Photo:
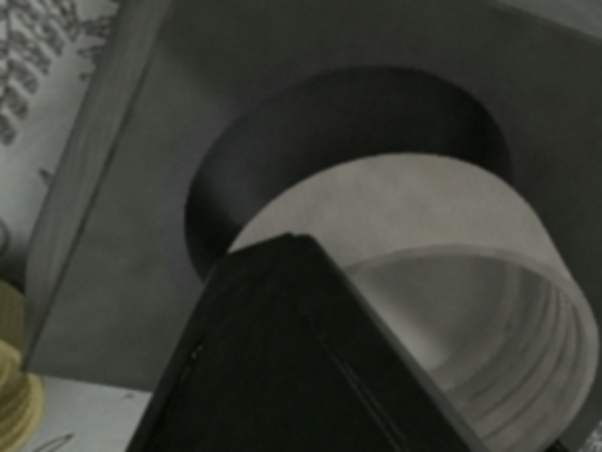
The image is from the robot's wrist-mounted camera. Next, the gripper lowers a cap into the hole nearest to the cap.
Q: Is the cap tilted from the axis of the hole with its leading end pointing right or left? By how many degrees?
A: Right, 2°
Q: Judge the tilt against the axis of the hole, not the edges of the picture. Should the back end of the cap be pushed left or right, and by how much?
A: Right, 2°
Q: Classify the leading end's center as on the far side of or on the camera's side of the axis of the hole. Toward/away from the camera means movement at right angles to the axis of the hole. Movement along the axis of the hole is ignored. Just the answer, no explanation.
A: Far side
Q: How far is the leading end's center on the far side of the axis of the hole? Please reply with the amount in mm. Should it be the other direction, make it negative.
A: +4.8
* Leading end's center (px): [380, 286]
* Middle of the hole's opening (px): [352, 212]
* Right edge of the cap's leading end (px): [538, 231]
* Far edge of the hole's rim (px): [393, 324]
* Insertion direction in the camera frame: [-0.21, -0.51, 0.83]
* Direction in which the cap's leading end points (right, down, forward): [-0.18, -0.53, 0.83]
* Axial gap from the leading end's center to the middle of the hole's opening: 8.6 mm
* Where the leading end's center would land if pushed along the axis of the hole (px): [363, 239]
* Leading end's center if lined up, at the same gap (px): [369, 257]
